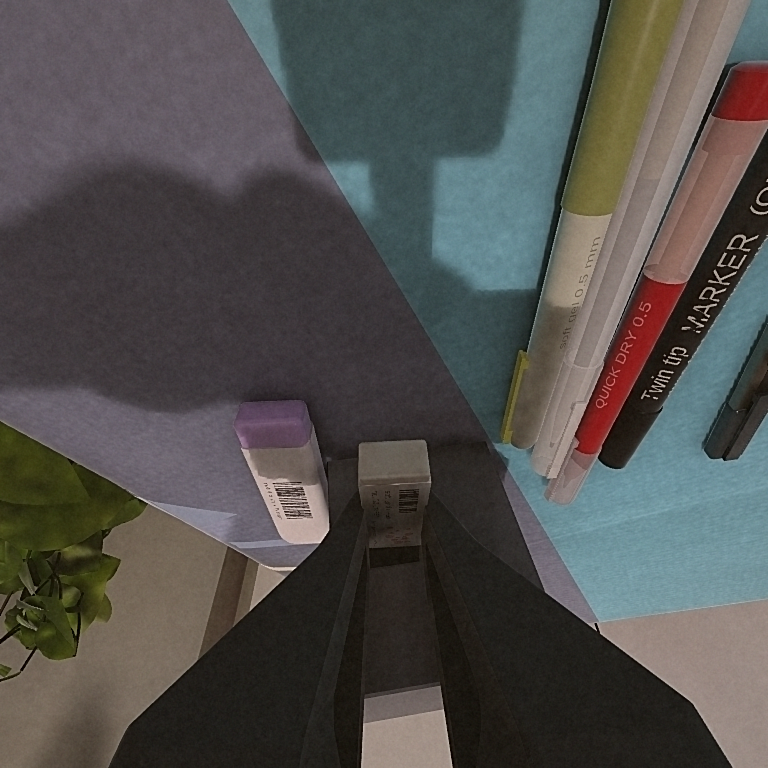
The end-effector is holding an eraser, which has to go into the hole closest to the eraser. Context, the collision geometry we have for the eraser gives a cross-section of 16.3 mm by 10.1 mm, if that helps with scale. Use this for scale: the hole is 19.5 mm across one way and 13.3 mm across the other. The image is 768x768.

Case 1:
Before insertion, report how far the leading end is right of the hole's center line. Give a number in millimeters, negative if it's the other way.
-0.6
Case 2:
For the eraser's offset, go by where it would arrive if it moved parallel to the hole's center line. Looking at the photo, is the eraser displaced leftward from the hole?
Yes
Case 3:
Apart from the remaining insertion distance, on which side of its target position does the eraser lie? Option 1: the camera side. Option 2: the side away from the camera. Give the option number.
2
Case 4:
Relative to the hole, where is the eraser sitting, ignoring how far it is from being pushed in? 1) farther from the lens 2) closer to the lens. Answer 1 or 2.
1
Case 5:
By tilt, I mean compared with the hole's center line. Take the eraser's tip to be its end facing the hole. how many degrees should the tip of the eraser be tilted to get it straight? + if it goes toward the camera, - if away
+8°
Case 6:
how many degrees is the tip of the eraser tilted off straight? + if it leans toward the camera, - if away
-8°
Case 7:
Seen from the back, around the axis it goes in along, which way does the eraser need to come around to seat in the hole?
Counterclockwise
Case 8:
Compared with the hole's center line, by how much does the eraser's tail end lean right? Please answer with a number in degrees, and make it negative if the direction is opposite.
1
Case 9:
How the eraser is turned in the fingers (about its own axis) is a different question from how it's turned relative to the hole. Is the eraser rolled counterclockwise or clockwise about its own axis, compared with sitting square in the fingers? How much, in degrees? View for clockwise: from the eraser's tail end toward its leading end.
1° counterclockwise
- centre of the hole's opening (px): (395, 543)
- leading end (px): (393, 532)
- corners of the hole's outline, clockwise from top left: (364, 528), (421, 520), (429, 559), (368, 569)
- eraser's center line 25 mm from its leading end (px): (393, 502)
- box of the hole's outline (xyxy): [364, 520, 429, 569]
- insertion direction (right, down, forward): [0.03, 0.72, 0.70]
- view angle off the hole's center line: 24°
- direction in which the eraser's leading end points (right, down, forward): [0.02, 0.62, 0.79]
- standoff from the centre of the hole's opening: 3.5 mm
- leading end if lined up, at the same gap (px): (395, 538)
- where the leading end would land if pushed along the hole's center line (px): (393, 537)
